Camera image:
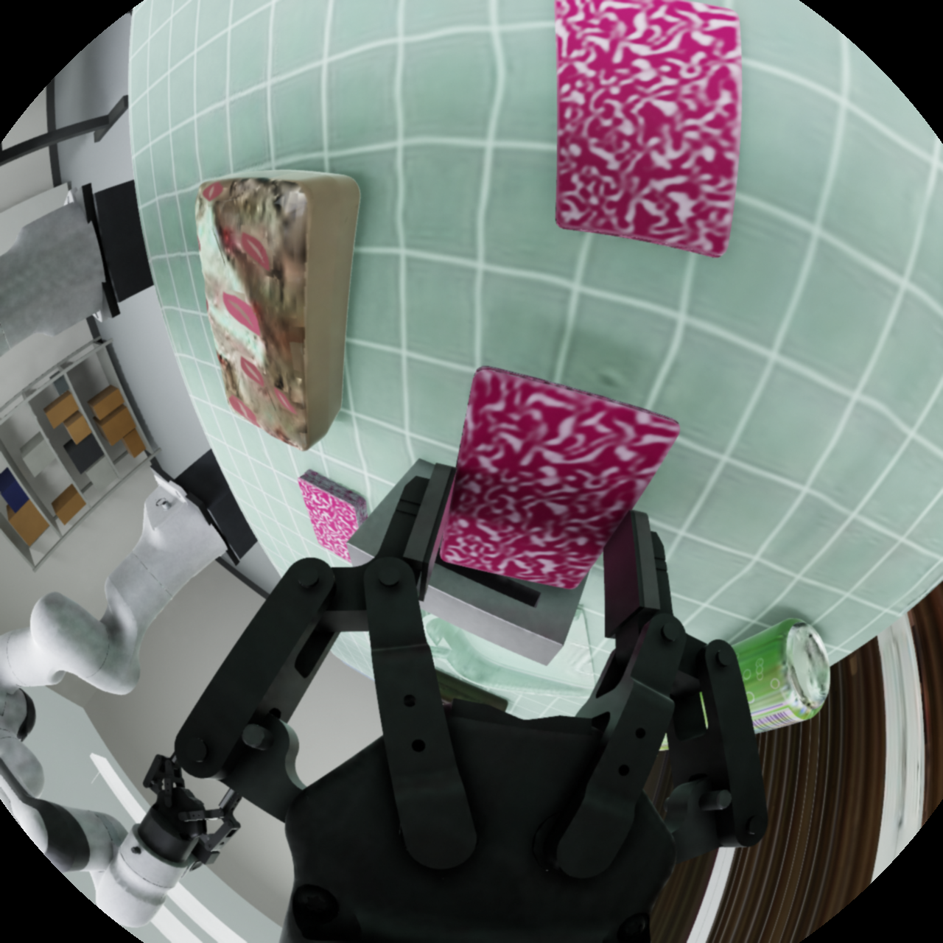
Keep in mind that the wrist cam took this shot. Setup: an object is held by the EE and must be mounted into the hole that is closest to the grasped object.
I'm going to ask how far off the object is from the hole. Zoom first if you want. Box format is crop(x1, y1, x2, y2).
crop(270, 330, 720, 780)
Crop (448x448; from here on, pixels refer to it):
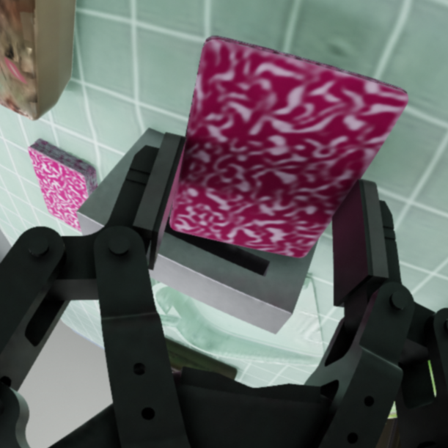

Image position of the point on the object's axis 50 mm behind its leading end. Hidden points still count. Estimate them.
[272, 163]

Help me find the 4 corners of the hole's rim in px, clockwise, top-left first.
[145, 205], [271, 261], [265, 276], [136, 218]

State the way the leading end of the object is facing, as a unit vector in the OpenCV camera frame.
[-0.16, 0.70, 0.69]

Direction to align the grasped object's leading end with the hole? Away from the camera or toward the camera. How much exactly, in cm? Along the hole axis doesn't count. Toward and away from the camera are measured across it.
Away, 0.56 cm

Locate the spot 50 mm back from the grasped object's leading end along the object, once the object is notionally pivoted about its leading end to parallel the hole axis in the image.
[260, 162]

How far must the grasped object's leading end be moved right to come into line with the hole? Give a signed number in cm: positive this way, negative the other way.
-1.41

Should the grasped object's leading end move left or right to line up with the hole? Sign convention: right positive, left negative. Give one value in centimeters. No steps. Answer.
-1.41

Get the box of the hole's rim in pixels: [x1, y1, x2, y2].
[136, 205, 271, 276]

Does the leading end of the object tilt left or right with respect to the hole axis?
Left

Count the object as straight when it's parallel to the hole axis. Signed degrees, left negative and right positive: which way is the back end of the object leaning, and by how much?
+4°

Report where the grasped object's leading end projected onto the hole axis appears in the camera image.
[205, 225]

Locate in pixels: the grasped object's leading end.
[235, 244]

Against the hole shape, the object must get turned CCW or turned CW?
CW

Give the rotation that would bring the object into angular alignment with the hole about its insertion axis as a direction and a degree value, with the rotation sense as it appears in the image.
clockwise 15 deg

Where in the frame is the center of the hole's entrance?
[202, 240]
